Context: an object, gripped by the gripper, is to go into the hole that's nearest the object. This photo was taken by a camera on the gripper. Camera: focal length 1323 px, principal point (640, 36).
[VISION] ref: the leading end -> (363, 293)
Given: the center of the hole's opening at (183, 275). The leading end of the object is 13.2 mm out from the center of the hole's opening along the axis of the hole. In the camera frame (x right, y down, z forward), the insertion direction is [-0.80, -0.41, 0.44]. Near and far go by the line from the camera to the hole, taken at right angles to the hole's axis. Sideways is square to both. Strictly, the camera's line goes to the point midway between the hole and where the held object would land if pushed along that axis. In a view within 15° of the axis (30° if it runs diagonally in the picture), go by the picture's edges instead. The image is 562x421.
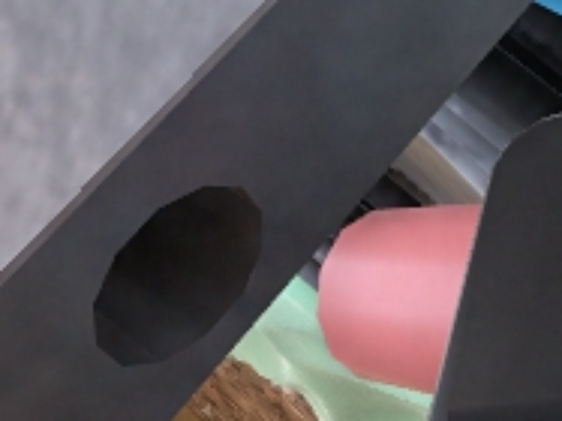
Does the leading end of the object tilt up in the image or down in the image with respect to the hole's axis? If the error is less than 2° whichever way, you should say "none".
down
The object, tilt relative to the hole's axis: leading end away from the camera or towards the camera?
away
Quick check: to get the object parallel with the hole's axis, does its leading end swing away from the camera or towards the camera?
towards
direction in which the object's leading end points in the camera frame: [-0.81, 0.07, 0.58]
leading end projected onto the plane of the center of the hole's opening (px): (241, 208)
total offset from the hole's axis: 6.4 mm
